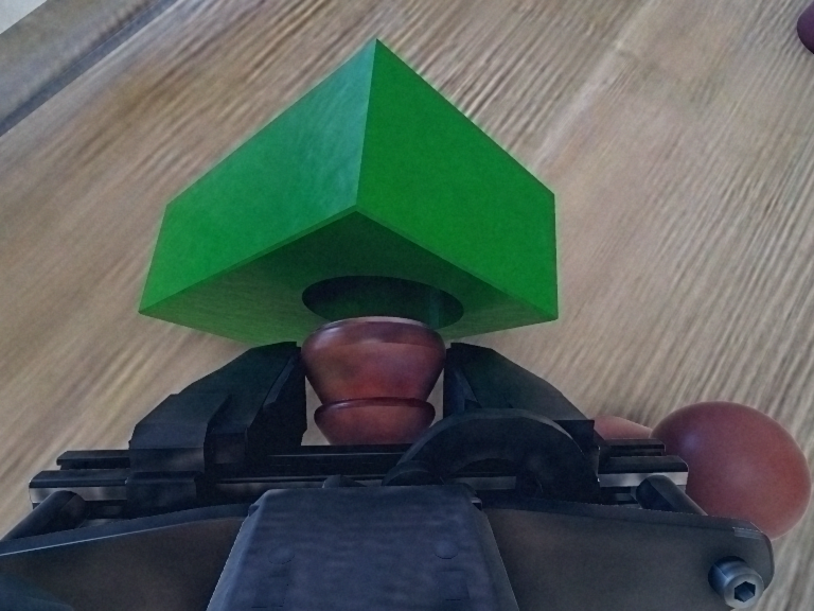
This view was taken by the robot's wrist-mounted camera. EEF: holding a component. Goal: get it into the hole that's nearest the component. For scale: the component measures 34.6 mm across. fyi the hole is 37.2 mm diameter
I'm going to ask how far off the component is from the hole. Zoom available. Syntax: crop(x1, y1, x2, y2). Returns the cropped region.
crop(210, 190, 500, 480)
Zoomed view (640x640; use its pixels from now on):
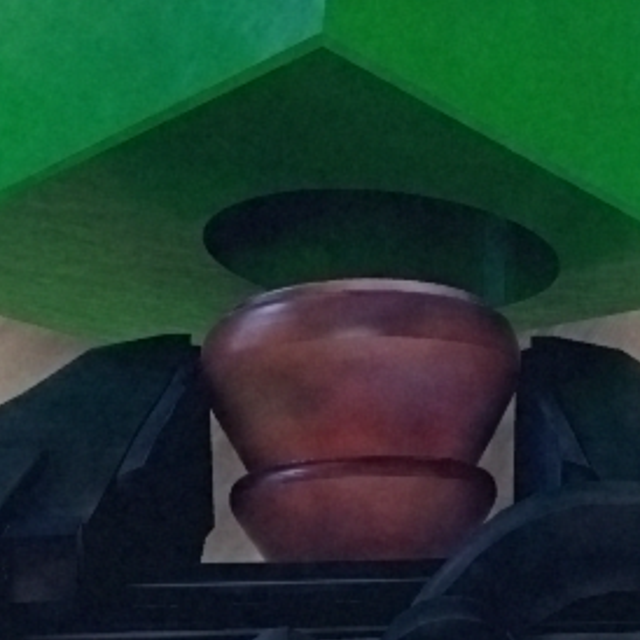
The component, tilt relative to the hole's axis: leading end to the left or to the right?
Left
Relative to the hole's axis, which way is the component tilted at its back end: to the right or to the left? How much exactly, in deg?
Right, 7°
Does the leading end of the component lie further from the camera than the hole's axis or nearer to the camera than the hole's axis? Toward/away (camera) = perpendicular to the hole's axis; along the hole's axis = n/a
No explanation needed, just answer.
Further
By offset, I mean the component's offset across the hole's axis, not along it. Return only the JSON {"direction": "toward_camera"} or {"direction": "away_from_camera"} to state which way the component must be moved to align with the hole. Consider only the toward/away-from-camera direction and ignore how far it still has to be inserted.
{"direction": "toward_camera"}
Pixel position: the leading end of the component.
[360, 319]
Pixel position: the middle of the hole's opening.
[381, 260]
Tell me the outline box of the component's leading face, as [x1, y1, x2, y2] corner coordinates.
[223, 277, 495, 352]
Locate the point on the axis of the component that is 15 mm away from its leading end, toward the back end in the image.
[363, 456]
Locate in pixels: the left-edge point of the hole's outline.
[203, 242]
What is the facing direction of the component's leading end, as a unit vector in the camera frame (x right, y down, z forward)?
[-0.04, -0.94, 0.33]
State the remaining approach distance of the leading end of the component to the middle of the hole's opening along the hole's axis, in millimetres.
4.4 mm
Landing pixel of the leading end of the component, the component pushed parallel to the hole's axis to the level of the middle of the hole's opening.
[364, 281]
